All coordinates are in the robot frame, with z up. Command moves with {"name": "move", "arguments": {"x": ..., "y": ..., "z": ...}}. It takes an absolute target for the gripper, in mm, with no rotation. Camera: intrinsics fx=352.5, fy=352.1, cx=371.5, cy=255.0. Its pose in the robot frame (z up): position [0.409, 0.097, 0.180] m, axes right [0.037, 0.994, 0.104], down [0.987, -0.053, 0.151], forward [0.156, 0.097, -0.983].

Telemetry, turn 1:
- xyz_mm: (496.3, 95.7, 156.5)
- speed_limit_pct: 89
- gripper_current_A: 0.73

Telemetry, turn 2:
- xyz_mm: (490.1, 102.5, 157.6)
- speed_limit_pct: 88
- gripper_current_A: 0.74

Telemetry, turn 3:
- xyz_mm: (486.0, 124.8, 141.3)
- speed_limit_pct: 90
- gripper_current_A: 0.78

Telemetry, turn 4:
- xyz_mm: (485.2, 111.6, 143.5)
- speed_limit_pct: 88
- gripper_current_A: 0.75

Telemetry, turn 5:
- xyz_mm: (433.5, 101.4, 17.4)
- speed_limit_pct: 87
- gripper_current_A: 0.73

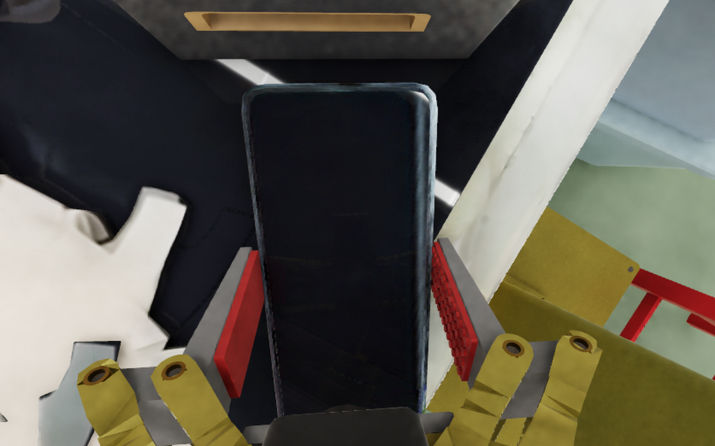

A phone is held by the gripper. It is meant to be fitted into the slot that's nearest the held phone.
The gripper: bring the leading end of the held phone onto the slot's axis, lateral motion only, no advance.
{"name": "move", "arguments": {"x": 433.5, "y": 92.1, "z": 19.3}}
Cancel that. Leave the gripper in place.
{"name": "move", "arguments": {"x": 433.5, "y": 101.4, "z": 17.4}}
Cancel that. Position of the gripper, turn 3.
(486.0, 124.8, 141.3)
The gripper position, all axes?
(433.5, 101.4, 17.4)
